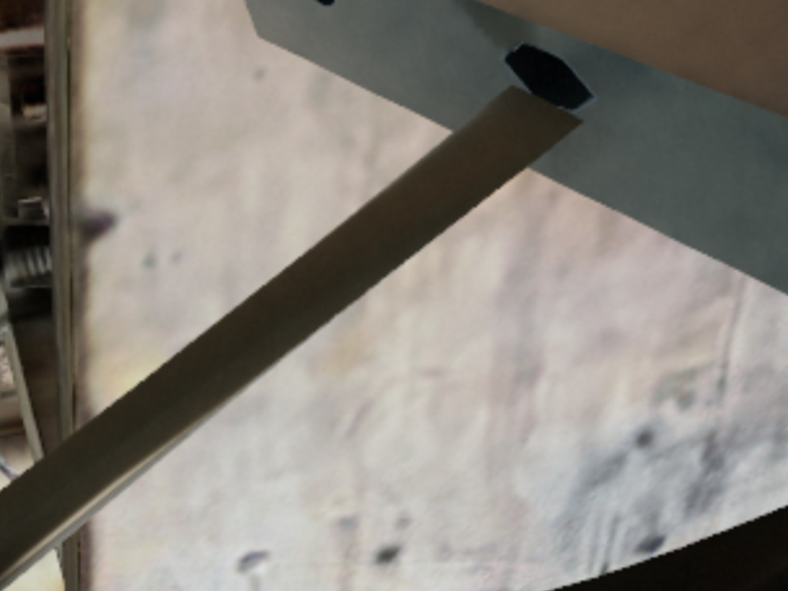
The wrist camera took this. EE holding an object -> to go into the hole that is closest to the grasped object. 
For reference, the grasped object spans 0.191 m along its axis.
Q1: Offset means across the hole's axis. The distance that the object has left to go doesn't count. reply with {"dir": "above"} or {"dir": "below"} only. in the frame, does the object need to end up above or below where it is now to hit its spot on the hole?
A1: {"dir": "above"}
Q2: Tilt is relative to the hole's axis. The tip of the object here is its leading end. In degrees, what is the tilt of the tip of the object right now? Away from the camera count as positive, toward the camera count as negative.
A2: -5°
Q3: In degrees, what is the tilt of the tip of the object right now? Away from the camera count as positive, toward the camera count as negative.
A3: -5°
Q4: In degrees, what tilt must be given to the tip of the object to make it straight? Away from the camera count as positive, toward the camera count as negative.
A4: +5°
